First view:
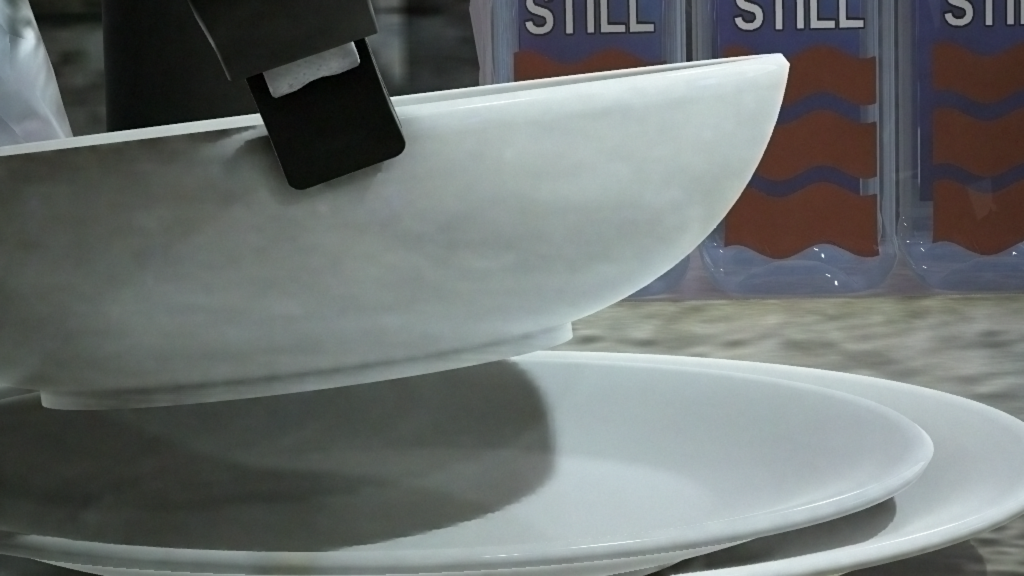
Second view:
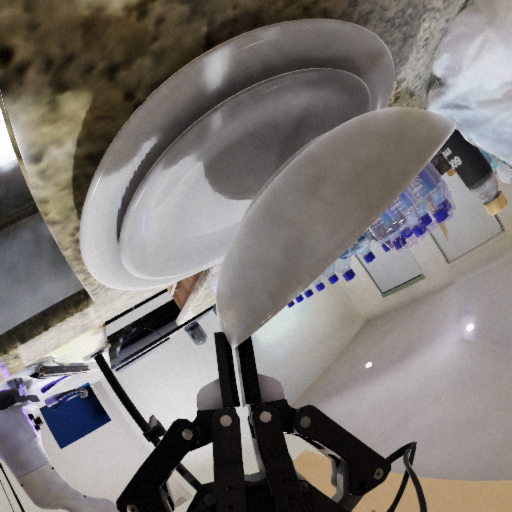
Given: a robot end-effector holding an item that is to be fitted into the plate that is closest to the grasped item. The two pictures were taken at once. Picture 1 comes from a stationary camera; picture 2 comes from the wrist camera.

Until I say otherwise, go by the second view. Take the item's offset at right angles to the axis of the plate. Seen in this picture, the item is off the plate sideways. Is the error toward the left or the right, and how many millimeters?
Toward the right, 22.4 mm
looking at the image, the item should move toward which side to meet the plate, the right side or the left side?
the left side
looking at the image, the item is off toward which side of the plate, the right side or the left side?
the right side
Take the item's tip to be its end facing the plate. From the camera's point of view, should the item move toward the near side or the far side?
Toward the far side.
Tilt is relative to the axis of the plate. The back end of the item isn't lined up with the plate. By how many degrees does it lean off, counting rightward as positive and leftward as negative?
+7°
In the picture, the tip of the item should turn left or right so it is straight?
right
